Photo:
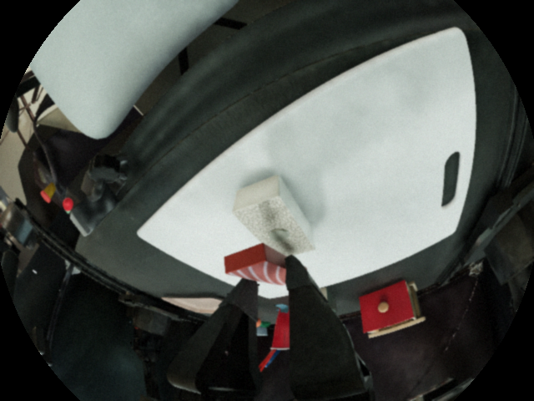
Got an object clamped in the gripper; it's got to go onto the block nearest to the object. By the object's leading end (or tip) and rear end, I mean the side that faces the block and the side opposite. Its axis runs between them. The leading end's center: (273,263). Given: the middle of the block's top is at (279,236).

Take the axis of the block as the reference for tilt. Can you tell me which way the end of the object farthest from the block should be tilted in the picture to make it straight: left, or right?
Left
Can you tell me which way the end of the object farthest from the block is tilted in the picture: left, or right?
Right
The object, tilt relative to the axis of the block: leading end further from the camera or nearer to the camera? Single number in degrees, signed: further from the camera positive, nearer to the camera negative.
-9.0
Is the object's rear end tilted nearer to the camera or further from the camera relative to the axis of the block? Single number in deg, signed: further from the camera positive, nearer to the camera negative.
+9.0
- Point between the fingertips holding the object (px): (269,266)
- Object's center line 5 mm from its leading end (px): (275,270)
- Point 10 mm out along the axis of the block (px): (279,248)
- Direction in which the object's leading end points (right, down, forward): [-0.18, -0.79, 0.58]
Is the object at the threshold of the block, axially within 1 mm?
No
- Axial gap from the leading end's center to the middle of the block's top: 21.5 mm
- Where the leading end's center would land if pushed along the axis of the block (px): (273,237)
